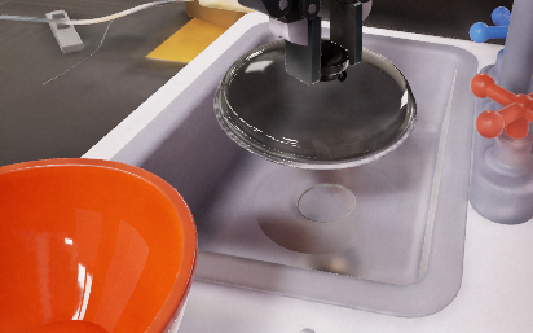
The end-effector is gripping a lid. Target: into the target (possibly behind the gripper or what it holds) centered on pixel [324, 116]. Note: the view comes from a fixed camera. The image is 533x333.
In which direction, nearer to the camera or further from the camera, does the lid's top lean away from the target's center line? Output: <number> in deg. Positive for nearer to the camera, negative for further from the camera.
5
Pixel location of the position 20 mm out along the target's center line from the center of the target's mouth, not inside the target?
(324, 88)
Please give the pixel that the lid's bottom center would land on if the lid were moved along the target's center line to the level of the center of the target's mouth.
(319, 115)
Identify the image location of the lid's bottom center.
(319, 101)
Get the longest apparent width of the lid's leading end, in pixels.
202 px
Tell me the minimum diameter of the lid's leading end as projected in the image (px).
122 px
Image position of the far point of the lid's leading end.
(320, 49)
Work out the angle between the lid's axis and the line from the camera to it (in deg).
53°
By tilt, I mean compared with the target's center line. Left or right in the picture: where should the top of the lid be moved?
Left
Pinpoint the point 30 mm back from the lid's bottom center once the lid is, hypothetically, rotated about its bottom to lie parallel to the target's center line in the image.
(319, 57)
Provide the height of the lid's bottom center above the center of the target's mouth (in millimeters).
10.4 mm
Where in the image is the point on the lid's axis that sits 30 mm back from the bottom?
(323, 60)
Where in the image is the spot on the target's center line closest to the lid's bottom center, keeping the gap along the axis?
(324, 102)
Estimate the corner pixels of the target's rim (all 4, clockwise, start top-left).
(270, 28), (461, 54), (429, 290), (77, 227)
